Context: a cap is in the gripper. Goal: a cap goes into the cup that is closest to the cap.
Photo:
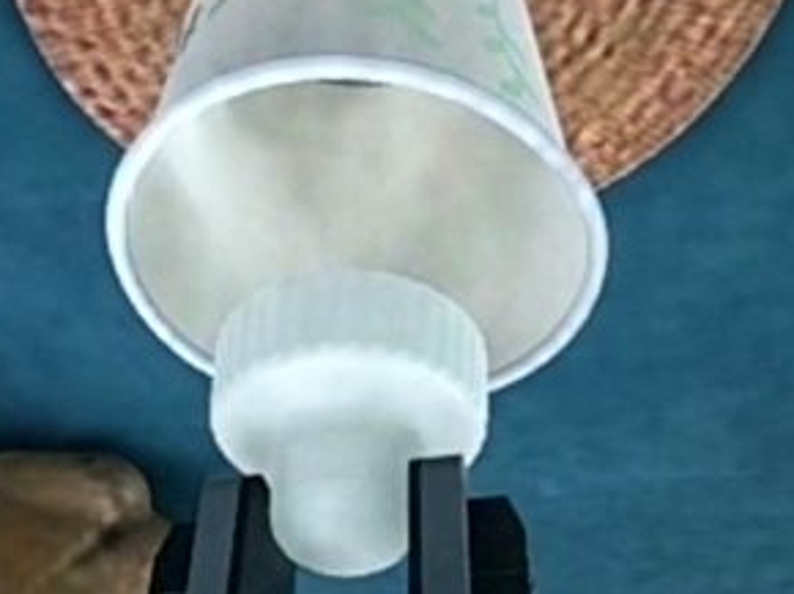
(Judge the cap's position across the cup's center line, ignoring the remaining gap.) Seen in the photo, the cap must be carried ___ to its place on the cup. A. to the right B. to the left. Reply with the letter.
A

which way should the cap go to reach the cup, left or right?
right

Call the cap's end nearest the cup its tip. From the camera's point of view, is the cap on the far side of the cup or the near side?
The far side

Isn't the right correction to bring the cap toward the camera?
Yes
